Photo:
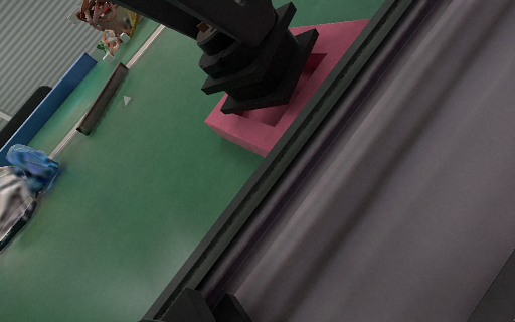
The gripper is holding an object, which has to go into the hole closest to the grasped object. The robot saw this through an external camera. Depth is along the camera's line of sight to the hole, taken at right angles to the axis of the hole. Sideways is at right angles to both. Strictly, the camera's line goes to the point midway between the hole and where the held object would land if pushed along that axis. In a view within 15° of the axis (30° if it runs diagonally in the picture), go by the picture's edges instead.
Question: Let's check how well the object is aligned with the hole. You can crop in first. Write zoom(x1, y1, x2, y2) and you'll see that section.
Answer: zoom(180, 0, 390, 210)
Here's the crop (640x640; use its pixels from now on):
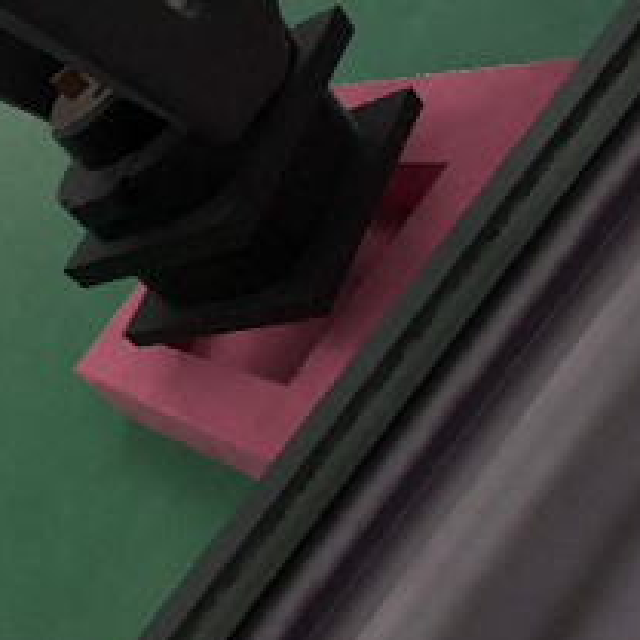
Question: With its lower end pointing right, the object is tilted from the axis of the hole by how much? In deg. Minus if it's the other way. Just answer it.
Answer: 1
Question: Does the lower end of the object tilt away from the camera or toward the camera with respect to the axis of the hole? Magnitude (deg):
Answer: toward, 2°
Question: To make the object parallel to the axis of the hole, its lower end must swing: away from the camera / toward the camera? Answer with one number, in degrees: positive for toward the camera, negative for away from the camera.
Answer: -2
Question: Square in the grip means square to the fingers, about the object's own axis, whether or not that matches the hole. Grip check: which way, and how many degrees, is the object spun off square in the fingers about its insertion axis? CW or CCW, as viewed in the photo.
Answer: CCW 18°
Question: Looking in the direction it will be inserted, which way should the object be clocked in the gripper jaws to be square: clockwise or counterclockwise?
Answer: Clockwise
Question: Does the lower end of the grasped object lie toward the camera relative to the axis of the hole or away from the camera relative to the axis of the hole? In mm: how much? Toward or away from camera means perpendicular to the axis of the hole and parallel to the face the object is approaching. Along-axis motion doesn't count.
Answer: toward, 3.5 mm
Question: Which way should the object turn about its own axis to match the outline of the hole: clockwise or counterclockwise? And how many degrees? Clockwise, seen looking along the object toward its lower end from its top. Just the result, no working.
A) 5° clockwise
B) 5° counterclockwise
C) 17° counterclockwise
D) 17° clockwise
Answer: D
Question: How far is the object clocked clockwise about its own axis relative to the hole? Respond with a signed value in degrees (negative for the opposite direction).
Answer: -17
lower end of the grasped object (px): (270, 234)
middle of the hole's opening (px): (277, 259)
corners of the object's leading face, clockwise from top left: (229, 175), (425, 103), (329, 317), (136, 349)
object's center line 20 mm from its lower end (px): (190, 141)
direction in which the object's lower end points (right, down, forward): [0.62, 0.51, 0.59]
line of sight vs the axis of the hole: 60°
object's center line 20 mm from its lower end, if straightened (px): (194, 140)
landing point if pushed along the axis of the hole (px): (292, 260)
